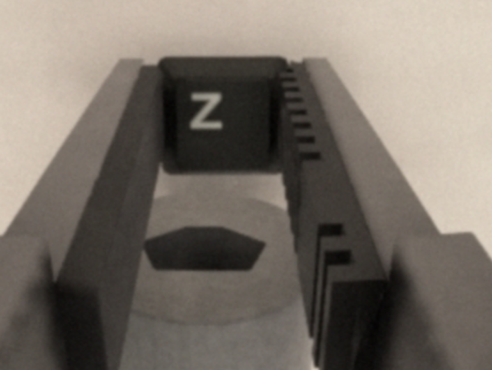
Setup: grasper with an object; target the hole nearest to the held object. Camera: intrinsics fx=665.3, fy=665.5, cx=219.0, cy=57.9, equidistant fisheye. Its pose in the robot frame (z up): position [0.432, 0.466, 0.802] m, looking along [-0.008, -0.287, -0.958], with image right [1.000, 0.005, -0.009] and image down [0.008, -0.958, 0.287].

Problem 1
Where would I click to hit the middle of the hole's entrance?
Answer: (203, 247)

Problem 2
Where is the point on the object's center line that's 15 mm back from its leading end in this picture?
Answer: (223, 83)

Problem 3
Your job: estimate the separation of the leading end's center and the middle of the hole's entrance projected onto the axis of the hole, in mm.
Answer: 10 mm

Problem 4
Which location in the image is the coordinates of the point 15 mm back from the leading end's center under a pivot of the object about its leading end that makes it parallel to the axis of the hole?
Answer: (224, 82)

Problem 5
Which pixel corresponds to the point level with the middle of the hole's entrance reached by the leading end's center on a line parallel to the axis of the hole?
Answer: (223, 235)

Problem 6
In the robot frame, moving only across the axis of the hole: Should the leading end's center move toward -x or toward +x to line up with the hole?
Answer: -x

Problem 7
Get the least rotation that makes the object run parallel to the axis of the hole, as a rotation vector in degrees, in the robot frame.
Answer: [0, 0, -1]

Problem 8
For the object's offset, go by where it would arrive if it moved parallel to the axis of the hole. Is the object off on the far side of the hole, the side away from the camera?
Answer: Yes

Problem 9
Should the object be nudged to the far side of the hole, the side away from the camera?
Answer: No

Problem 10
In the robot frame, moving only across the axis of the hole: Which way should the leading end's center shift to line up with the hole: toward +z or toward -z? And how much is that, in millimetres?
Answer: +z, 3 mm
